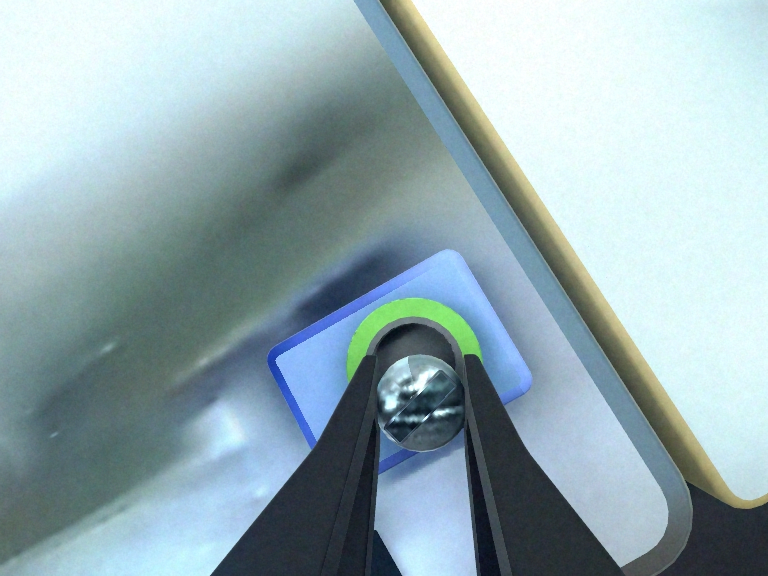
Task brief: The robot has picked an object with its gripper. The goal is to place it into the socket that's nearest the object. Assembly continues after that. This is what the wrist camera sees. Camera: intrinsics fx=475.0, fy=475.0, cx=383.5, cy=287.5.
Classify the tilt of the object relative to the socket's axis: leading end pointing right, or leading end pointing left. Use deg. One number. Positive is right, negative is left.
0
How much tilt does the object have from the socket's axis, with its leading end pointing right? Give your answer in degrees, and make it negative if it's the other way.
0
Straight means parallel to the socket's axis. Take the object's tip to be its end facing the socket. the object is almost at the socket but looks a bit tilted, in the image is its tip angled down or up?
its tip is angled up.
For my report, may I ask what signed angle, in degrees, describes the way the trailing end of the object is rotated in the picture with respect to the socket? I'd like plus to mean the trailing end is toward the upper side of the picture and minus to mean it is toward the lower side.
-3°
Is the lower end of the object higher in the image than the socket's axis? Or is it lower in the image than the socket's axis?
Lower
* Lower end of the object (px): [420, 397]
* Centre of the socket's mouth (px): [413, 366]
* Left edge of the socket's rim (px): [370, 365]
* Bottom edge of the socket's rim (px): [413, 410]
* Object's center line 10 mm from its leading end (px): [420, 405]
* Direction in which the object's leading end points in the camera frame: [0.09, 0.04, 1.00]
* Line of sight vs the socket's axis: 4 deg
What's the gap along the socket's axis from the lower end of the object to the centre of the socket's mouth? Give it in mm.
Hard to tell from nearly end-on: roughly 1 to 15 mm. A look from the side would help.
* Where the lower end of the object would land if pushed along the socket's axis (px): [421, 395]
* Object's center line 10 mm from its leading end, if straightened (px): [420, 403]
